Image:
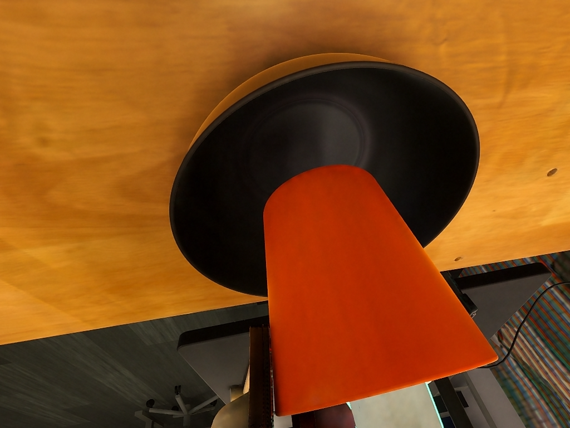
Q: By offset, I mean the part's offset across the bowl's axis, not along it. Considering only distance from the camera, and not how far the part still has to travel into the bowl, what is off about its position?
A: It is too close to the camera
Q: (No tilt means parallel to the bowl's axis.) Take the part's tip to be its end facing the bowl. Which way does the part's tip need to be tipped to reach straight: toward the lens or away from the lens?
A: Away from the lens, by 13°.
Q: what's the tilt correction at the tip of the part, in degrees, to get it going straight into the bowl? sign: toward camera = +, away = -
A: -13°
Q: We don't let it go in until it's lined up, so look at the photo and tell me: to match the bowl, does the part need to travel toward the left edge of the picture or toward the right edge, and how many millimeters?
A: Toward the right edge, 1.3 mm
